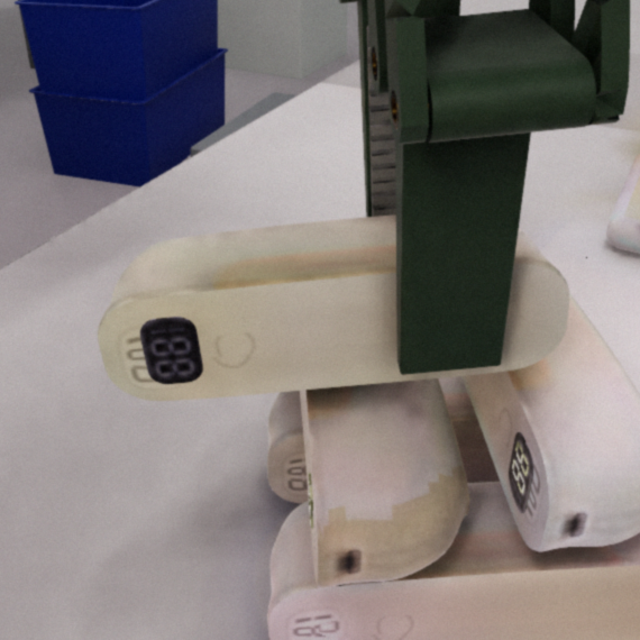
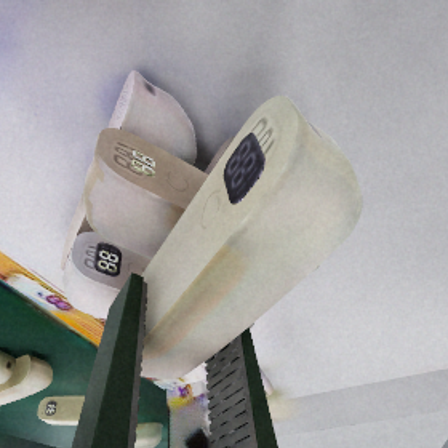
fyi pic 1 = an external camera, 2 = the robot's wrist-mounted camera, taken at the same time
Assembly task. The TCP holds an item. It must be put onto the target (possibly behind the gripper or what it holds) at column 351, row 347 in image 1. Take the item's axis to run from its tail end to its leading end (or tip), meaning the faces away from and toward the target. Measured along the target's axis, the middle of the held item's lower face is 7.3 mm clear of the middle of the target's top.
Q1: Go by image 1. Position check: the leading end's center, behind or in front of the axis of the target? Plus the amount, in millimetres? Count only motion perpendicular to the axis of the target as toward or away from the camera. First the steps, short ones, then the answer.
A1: Image 1: leading end at [330, 353], target at [351, 347]
Image 2: leading end at [201, 247], target at [213, 255]
Let g be the gap along the axis, d the offset away from image 1's camera, and s the offset to the right in image 1
s ≈ -5.7 mm
In image 1 it looks -1.8 mm out along the axis: 0.79 g + 0.62 d + 0.01 s = -1.8
In image 2 it looks -4.2 mm across the axis (right is positive): 0.68 d - 0.73 s = -4.2
Solving: g = 7.4 mm, d = -12.3 mm
Answer: 12.3 mm in front
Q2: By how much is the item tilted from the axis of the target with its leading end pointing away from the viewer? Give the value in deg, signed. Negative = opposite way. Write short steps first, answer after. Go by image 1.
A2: If it were straight, the item would be seen about 51° from end-on
It's seen about 51° from end-on
Its tail end leans 51 - 51 = 0°
Answer: 0
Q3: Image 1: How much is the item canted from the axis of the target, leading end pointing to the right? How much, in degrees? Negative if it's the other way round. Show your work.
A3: Leading end at [330, 353]
30 mm back along its center line: [324, 257]
If it were straight, that would be at [331, 256]
The difference has a component of 7.5 px to the left
At about 4.06 px/mm, that's 7.5 / 4.06 = 1.8 mm
Its tail end leans asin(1.8 / 30) = 3° that way, so its leading end points to the right
Answer: 3
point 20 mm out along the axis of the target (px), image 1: [353, 288]
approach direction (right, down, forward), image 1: [0.03, 0.89, 0.46]
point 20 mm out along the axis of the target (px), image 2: [218, 292]
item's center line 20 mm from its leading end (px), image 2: [207, 286]
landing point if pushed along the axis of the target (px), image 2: [200, 234]
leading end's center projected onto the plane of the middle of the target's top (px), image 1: [330, 374]
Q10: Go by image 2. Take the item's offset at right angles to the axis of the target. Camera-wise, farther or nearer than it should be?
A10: Nearer
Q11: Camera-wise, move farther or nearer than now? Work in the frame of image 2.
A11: Farther
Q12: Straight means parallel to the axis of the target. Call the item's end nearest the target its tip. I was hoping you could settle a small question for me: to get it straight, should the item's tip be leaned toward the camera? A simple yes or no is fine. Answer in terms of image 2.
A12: Yes
